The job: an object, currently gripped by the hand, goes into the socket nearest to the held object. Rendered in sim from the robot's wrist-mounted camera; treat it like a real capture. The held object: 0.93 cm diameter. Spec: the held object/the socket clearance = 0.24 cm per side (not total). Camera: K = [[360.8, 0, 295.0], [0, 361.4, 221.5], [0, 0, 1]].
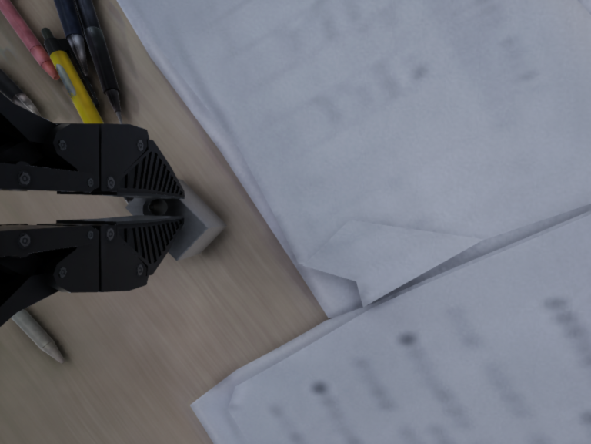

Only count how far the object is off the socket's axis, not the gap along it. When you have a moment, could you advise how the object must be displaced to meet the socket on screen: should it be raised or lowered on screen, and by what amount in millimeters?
Lowered, 1.5 mm
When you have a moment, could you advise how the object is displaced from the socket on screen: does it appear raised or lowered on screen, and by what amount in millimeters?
Raised, 1.5 mm
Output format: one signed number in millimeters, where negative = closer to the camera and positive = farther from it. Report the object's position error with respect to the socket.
-3.6
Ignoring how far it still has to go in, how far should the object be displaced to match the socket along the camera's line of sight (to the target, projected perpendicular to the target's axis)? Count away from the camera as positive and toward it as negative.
+3.6 mm
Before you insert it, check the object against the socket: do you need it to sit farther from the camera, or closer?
Farther
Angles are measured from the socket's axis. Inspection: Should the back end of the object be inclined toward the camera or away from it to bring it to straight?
The back end should be inclined 16° away from the camera.
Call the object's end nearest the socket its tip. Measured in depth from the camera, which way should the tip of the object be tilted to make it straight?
Toward the camera
